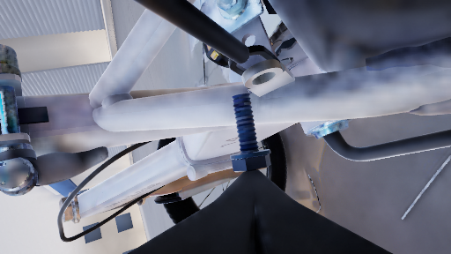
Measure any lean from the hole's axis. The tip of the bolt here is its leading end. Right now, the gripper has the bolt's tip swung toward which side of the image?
Right
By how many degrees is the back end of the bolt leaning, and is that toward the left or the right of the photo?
11°, toward the left.
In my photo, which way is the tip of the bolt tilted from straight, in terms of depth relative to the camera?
Toward the camera
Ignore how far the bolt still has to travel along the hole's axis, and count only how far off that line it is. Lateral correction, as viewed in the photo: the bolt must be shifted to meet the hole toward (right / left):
Right
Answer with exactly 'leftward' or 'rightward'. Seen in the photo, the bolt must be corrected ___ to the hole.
rightward
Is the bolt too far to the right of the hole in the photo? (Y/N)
N
